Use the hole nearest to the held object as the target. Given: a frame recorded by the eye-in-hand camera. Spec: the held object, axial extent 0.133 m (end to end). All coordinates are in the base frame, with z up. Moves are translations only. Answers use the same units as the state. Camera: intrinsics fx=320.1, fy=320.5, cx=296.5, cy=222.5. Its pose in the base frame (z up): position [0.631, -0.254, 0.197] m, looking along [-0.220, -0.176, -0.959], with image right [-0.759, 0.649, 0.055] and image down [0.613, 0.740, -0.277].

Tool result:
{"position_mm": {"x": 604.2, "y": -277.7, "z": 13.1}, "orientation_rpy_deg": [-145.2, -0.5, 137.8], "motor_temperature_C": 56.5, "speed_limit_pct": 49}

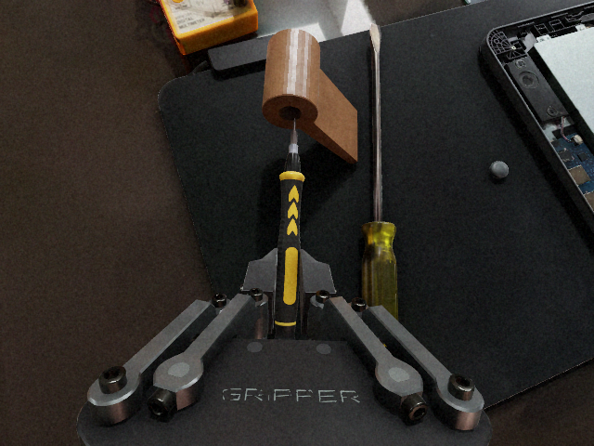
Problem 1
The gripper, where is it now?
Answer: {"x": 604.2, "y": -277.7, "z": 13.1}

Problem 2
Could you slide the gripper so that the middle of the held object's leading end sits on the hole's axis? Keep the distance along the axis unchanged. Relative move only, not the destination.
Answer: {"x": 2.2, "y": -2.1, "z": 2.5}
